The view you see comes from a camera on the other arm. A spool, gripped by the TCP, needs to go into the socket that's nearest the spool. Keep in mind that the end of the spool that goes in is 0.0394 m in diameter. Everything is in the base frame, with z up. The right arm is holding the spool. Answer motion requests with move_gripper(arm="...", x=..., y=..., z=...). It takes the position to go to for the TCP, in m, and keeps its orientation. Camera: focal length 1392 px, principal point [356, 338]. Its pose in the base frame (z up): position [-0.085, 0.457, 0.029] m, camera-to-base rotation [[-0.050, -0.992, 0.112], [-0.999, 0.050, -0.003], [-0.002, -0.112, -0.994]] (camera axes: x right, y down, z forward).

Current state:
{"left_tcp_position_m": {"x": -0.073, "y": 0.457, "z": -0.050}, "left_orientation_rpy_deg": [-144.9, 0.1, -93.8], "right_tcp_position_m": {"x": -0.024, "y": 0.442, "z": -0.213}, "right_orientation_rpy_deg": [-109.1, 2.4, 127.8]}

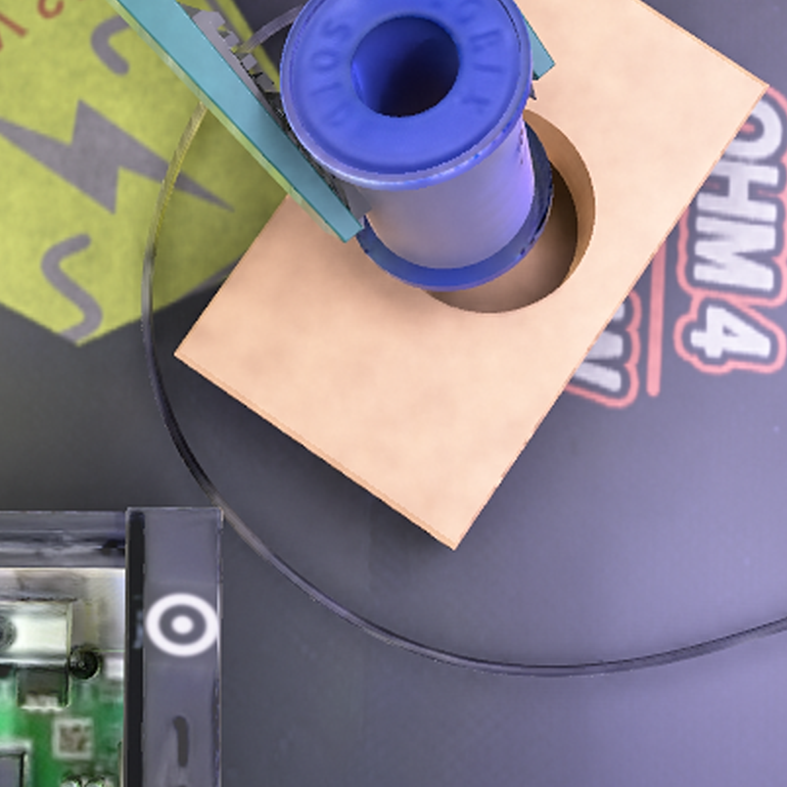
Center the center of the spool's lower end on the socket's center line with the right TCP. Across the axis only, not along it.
move_gripper(arm="right", x=-0.024, y=0.433, z=-0.213)
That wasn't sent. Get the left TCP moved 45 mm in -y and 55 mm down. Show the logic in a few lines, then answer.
Now at {"x": -0.073, "y": 0.457, "z": -0.050}
Move by {"x": 0.000, "y": -0.045, "z": -0.055}
x: -0.073 + 0.000 = -0.073
y: 0.457 - 0.045 = 0.412
z: -0.050 - 0.055 = -0.105
Answer: move_gripper(arm="left", x=-0.073, y=0.412, z=-0.105)
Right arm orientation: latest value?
[-109.1, 2.4, 127.8]
